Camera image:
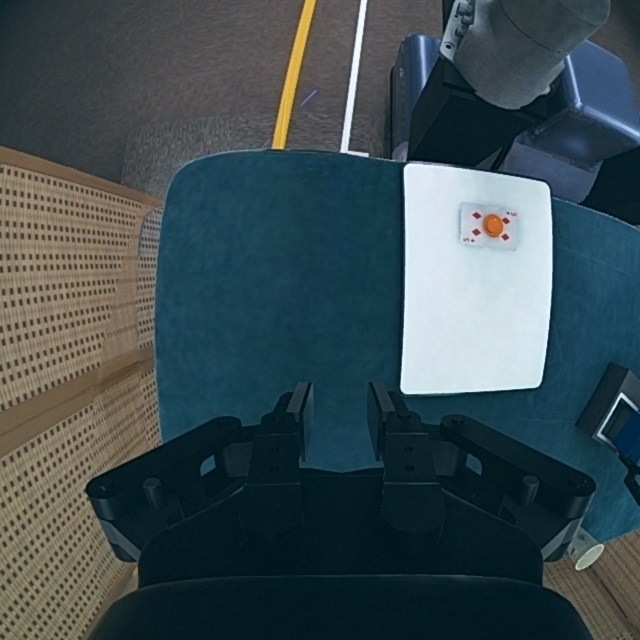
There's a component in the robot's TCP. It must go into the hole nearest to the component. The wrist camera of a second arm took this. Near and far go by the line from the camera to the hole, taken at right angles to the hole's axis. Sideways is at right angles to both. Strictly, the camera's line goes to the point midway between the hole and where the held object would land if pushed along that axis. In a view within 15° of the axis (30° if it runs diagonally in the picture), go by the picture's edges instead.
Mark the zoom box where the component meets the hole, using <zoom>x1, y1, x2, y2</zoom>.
<zoom>540, 360, 640, 460</zoom>
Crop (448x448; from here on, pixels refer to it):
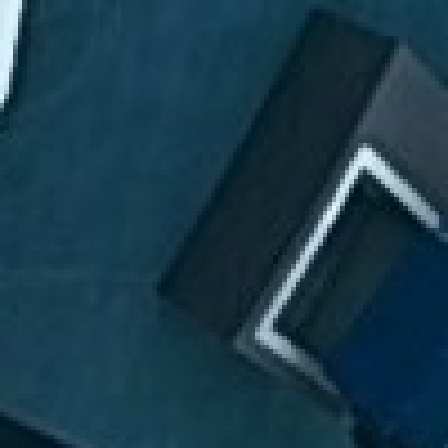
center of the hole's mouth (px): (353, 276)
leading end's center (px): (387, 301)
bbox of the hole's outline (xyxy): [268, 164, 429, 379]
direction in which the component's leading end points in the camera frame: [-0.20, -0.42, 0.88]
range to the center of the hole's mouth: 63.0 cm
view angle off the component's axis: 78.4°
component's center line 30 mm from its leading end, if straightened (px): (440, 334)
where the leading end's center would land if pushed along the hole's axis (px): (352, 279)
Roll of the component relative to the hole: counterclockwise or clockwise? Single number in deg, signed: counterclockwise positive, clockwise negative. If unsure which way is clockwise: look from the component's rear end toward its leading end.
6.2
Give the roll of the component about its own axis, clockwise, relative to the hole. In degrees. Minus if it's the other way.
-6.2
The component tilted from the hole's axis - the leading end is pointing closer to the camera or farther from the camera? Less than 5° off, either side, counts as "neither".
closer
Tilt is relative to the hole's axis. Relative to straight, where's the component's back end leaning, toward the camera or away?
It's leaning away from the camera.
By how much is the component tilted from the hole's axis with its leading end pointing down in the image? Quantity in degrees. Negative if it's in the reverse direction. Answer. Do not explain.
-9.0
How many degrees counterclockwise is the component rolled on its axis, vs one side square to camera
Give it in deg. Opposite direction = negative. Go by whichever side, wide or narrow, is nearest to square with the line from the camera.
5.6
